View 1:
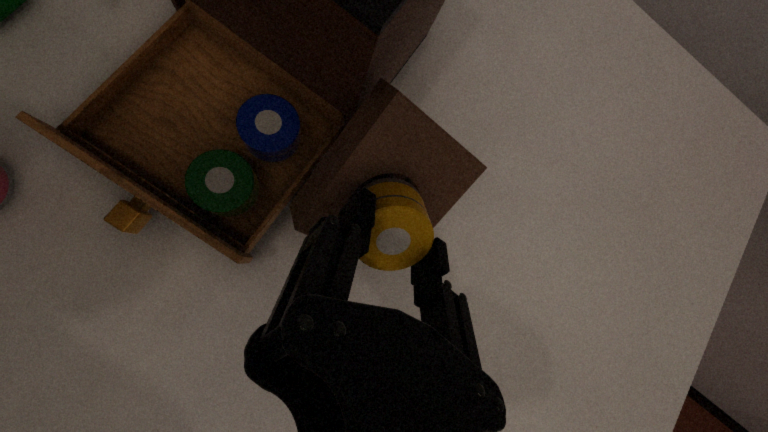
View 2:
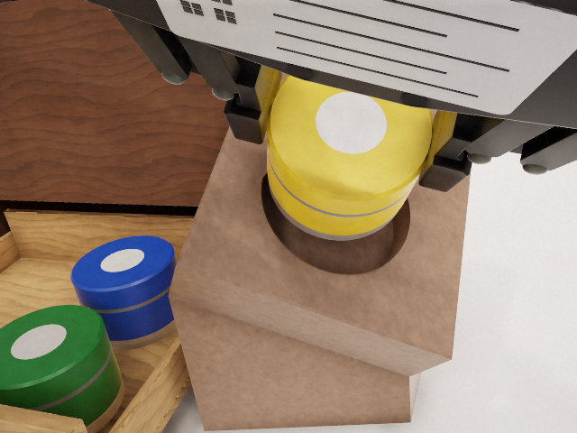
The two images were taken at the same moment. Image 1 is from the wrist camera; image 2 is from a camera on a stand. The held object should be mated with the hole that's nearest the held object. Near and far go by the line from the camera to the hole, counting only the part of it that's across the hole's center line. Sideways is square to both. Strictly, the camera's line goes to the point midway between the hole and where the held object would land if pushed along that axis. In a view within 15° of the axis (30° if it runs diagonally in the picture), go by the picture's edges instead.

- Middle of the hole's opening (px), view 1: (383, 209)
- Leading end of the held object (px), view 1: (387, 209)
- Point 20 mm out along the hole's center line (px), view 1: (397, 230)
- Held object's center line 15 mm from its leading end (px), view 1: (390, 226)
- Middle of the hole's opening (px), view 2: (338, 200)
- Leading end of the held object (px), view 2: (337, 175)
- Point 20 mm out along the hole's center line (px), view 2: (365, 163)
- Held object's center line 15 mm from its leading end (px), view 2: (344, 148)
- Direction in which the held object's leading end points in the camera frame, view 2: [-0.03, 0.37, 0.93]
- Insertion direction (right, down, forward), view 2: [-0.26, 0.43, 0.86]
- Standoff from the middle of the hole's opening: 7 mm
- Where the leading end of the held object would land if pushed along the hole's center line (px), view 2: (329, 187)
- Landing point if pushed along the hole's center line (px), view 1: (382, 202)
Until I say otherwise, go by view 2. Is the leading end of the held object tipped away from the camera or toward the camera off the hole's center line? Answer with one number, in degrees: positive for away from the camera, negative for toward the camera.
11
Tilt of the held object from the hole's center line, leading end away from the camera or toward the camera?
Away
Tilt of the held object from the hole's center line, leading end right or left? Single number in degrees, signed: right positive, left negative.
9
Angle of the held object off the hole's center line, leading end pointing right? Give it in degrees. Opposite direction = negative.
9
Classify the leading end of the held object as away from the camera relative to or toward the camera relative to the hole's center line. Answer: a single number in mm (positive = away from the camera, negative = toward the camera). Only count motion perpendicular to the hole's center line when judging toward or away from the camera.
2
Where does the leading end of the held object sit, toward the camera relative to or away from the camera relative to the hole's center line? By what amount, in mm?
2 mm away
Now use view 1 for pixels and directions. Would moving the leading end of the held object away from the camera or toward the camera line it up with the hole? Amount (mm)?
4 mm away
